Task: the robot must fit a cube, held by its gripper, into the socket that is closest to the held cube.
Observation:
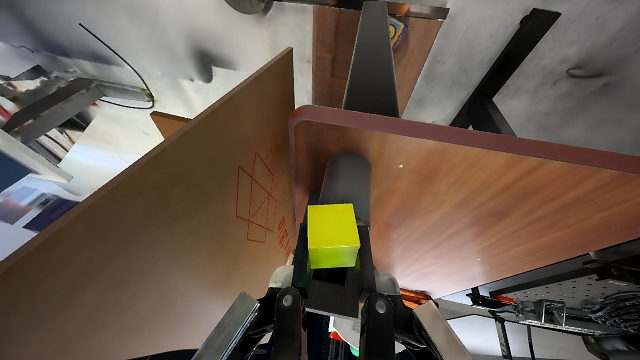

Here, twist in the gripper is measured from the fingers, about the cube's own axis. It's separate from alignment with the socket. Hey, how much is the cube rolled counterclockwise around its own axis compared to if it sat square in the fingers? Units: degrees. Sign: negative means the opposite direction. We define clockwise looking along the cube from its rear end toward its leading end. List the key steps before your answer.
Across its leading end, its midline runs from (310, 247) to (351, 245)
Square in the fingers, that would run from (310, 245) to (351, 247)
So it's rolled about 6° counterclockwise
Answer: 6
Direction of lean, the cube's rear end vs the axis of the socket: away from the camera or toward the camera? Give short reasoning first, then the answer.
Leading end at (330, 246)
30 mm back along its center line: (332, 223)
If it were straight, that would be at (331, 227)
The difference has a component of 4.0 px away from the camera
At about 1.57 px/mm, that's 4.0 / 1.57 = 2.5 mm
Its rear end leans asin(2.5 / 30) = 5° that way, so its leading end points toward the camera
Answer: Away
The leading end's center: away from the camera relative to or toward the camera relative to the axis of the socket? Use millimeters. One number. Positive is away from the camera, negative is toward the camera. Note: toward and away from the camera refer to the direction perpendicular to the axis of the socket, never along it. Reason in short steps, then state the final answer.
Leading end at (330, 246), socket at (330, 263)
Gap along the axis ≈ 47.6 mm
Pushed straight in, it lands at (329, 266)
Its miss has a component of 3.2 px toward the camera
Scale that way ≈ 1.18 px/mm
Offset = 3.2 / 1.18 = 2.7 mm
Answer: -2.7
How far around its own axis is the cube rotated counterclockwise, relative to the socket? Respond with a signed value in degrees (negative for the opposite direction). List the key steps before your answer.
Across its leading end, its midline runs from (310, 247) to (351, 245)
Matched to the socket, that would run from (310, 243) to (351, 250)
So it's rolled about 13° counterclockwise
Answer: 13
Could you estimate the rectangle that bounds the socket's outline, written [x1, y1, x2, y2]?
[309, 244, 349, 285]
